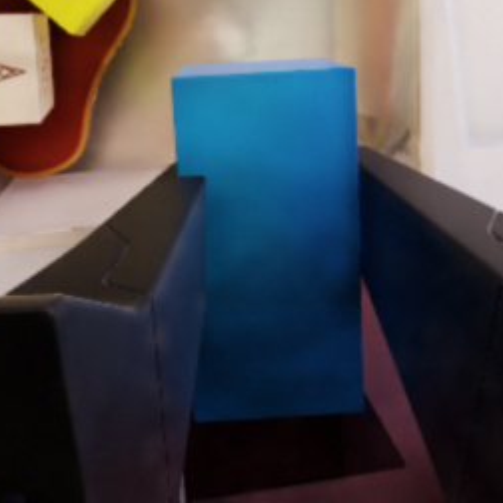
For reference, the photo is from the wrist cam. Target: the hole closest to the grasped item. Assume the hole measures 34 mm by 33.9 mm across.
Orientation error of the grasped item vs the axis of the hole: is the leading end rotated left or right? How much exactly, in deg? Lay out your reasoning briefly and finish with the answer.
Leading end at (271, 368)
50 mm back along its center line: (259, 114)
If it were straight, that would be at (255, 114)
The difference has a component of 3.9 px right
At about 5.47 px/mm, that's 3.9 / 5.47 = 0.7 mm
Its rear end leans asin(0.7 / 50) = 1° that way, so its leading end points left
Answer: left, 1 degree
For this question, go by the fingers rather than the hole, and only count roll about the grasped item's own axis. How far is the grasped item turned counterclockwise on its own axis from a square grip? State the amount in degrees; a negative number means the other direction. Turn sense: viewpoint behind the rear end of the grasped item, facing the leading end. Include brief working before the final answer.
Across its leading end, its midline runs from (197, 372) to (345, 363)
Square in the fingers, that would run from (197, 372) to (345, 363)
So it's rolled about 0°
Answer: 0
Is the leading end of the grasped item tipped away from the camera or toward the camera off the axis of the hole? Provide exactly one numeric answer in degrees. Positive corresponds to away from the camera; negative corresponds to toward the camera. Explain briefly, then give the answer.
If it were straight, the grasped item would be seen about 58° from end-on
It's seen about 57° from end-on
Its rear end leans 58 - 57 = 1° toward the camera, so its leading end points away from the camera
Answer: 1
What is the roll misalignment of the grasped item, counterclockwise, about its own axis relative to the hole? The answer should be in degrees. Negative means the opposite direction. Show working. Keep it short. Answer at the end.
Across its leading end, its midline runs from (197, 372) to (345, 363)
Matched to the hole, that would run from (197, 377) to (343, 359)
So it's rolled about 6° clockwise
Answer: -6
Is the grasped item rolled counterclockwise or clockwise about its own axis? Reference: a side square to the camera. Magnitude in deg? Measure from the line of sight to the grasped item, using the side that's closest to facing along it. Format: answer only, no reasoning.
counterclockwise, 4 degrees
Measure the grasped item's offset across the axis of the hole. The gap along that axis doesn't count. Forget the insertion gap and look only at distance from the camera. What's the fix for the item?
Move it toward the camera.
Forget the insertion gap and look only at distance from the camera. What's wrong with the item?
Too far from the camera.
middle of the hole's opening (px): (273, 409)
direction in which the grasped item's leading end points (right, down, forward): [0.05, 0.99, 0.13]
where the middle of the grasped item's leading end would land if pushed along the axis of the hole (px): (271, 370)
